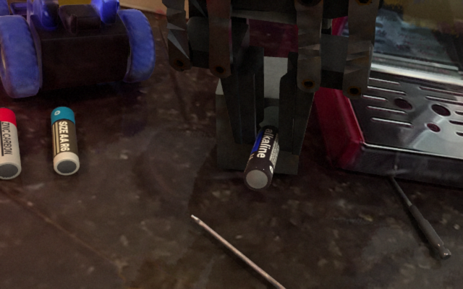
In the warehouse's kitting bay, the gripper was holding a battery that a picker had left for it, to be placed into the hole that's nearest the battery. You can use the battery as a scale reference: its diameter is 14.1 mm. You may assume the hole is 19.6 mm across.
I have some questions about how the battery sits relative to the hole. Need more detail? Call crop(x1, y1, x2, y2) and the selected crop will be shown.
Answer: crop(200, 80, 350, 230)
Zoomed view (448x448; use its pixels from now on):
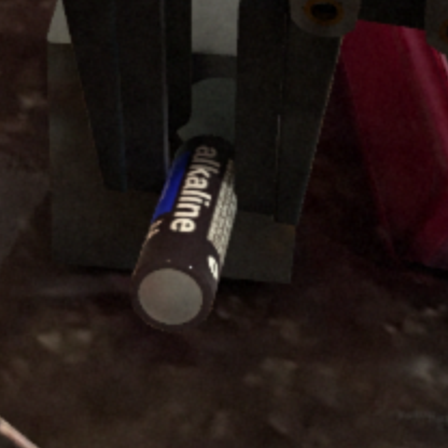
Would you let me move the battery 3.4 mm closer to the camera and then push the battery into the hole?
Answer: No. Swing the battery's back end 5° right and 10° farther from the camera, pivoting on its leading end. Then make that move, and guide it straight in.
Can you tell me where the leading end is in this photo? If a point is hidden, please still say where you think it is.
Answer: (210, 162)
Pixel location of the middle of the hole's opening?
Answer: (222, 118)
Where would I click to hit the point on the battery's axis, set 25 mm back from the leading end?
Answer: (192, 224)
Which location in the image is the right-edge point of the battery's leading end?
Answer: (244, 167)
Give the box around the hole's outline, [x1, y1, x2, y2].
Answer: [173, 77, 271, 158]
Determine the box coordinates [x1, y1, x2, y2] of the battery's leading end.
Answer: [176, 131, 245, 193]
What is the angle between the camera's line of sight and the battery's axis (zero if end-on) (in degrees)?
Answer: 27
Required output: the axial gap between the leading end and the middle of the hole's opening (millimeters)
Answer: 10.2
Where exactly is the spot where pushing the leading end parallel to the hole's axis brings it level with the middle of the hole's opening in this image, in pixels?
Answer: (214, 132)
